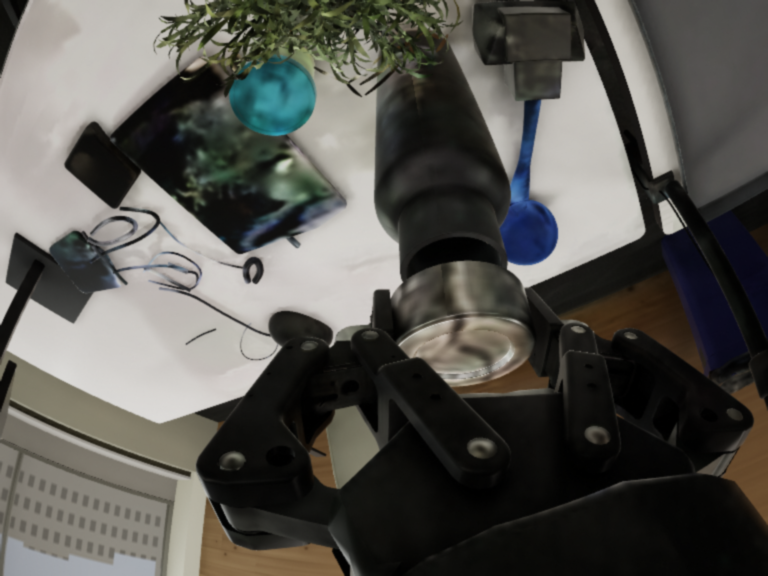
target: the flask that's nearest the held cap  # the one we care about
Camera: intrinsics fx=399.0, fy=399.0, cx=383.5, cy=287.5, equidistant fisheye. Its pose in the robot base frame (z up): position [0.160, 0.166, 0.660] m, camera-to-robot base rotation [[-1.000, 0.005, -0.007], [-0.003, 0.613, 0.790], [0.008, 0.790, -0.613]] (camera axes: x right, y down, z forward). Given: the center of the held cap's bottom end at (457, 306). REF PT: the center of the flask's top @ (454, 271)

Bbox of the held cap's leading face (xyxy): [388, 259, 524, 342]
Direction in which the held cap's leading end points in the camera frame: [-0.01, -0.78, 0.62]
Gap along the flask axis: 20.3 mm
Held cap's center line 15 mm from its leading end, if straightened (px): (461, 338)
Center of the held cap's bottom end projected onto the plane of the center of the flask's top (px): (451, 268)

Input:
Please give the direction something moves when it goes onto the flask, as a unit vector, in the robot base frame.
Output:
[0.00, 0.00, -1.00]

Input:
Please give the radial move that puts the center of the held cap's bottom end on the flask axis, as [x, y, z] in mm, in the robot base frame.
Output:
[-1.5, 1.9, 0.0]

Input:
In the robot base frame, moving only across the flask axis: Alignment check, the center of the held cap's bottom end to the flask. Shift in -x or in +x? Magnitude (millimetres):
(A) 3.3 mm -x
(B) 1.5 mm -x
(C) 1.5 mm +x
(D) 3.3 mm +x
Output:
B

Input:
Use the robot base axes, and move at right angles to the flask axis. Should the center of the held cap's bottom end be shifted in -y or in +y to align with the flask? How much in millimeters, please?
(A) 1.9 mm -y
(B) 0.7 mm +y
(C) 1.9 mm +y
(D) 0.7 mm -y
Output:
C

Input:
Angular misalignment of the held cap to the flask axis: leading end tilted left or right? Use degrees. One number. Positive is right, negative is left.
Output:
0

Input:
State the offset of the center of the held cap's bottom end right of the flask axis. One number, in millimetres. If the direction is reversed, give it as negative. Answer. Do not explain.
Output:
-1.0
